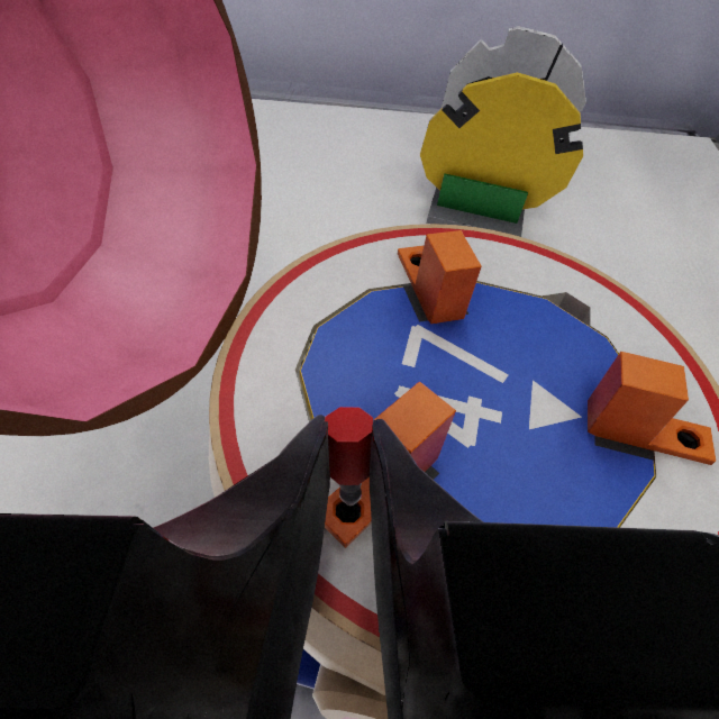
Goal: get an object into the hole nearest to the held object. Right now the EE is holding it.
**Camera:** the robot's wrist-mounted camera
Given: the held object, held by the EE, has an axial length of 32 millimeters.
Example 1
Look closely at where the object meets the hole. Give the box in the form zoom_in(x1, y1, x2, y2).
zoom_in(290, 440, 420, 570)
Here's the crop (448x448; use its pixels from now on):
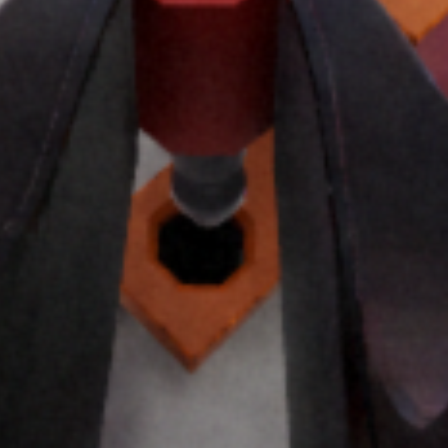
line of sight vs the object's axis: 37 degrees
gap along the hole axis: 9.3 mm
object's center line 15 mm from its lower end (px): (206, 94)
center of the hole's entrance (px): (201, 239)
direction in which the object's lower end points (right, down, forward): [0.01, 0.77, 0.64]
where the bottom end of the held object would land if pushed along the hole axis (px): (201, 264)
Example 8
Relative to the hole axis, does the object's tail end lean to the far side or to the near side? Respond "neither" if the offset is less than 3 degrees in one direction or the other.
far side
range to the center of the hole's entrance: 17.8 cm
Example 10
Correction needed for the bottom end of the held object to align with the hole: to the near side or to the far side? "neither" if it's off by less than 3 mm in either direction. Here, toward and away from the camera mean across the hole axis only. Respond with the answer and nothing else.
neither
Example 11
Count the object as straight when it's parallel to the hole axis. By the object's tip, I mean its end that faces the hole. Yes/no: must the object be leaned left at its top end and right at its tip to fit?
no
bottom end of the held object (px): (209, 216)
